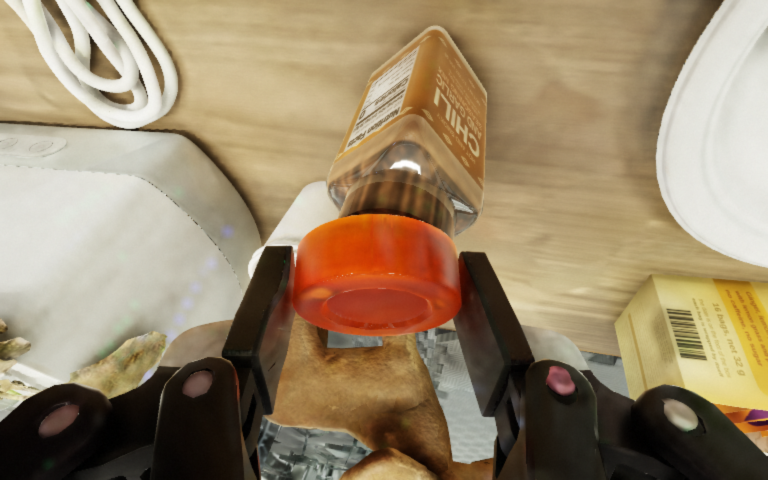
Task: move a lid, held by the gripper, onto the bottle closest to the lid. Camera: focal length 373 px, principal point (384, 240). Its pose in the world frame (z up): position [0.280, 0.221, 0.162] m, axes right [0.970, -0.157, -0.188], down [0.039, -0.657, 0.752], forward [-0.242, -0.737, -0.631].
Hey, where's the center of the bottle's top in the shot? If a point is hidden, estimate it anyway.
(390, 252)
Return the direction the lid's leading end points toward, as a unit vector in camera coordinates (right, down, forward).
[0.00, -0.85, 0.53]
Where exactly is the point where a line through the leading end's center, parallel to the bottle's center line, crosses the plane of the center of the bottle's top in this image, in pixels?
(383, 238)
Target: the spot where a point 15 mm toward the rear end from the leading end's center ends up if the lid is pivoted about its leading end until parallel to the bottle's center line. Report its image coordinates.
(365, 306)
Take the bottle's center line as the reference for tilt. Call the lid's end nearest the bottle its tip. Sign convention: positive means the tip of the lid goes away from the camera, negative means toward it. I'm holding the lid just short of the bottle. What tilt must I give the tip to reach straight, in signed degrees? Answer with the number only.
6.6
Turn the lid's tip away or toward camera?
away
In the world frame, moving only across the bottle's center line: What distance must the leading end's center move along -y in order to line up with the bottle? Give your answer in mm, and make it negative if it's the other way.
+6
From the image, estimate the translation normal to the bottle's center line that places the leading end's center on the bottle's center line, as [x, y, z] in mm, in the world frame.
[1.3, -6.4, 0.0]
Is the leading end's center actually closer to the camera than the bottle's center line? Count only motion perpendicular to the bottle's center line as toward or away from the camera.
yes
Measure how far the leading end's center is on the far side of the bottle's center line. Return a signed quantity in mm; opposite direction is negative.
-6
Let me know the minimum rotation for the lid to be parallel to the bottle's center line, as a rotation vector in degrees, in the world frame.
[-10, -10, 0]
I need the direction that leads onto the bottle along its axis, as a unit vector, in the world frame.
[0.00, 0.00, -1.00]
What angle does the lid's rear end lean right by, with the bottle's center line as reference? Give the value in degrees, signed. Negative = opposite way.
+12.1
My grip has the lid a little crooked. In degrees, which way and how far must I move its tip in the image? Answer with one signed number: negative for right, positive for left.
-12.1°
